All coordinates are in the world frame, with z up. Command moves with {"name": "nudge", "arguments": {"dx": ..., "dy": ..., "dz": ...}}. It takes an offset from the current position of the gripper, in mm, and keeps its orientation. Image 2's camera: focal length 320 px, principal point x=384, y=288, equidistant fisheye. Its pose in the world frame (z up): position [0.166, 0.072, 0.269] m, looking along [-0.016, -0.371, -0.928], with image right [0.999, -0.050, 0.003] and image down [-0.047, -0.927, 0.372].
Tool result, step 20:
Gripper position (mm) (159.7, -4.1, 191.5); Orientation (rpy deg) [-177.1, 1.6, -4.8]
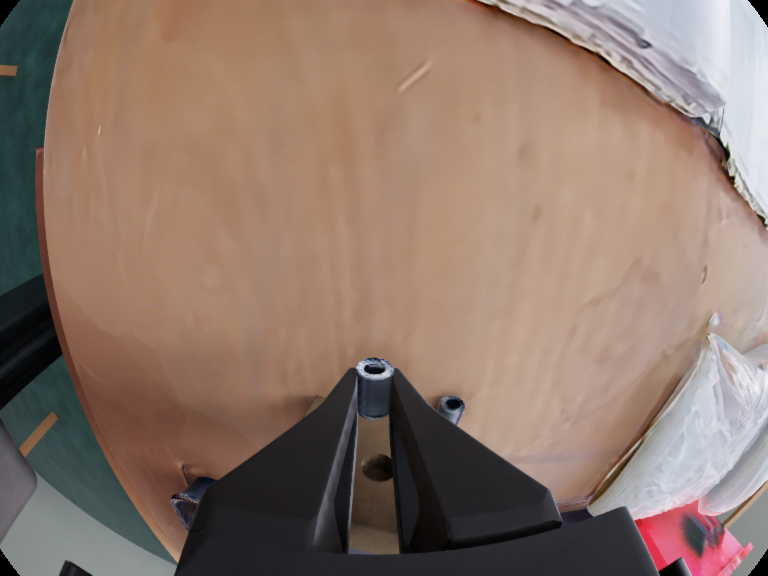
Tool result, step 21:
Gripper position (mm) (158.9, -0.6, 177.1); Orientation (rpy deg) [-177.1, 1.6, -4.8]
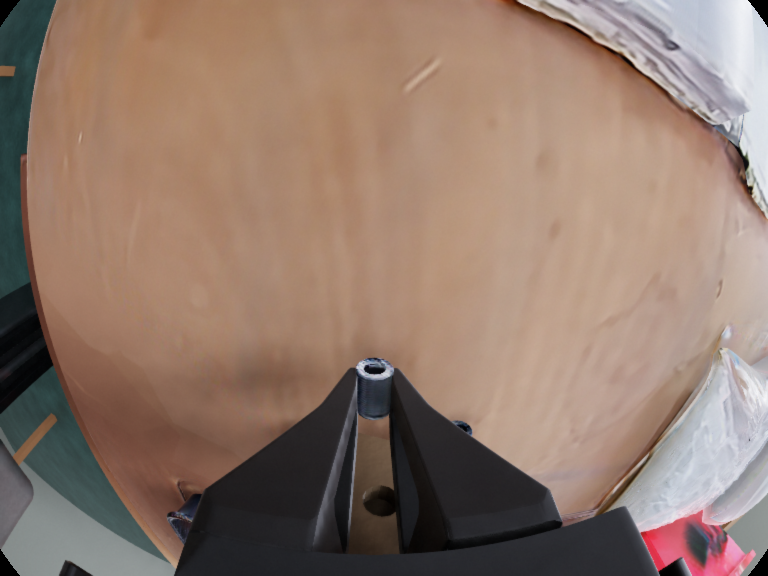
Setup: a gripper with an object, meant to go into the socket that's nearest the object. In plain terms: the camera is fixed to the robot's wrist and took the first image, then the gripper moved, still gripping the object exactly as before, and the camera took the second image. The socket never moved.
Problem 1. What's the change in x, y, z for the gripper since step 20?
(-0.8, 3.5, -14.4)
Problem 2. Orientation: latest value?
[-177.1, 1.6, -4.8]
